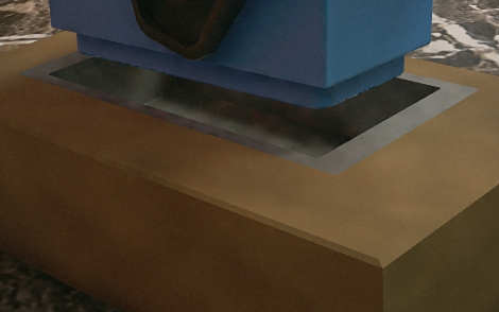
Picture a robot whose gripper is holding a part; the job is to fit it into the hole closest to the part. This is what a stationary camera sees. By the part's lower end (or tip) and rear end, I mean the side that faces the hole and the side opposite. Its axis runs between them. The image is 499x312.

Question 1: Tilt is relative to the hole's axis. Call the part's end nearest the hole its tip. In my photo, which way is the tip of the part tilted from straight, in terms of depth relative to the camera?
Toward the camera
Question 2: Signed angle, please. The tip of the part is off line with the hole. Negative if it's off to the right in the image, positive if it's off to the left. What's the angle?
3°
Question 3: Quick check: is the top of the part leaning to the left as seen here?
No.
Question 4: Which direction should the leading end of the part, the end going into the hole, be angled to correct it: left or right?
right
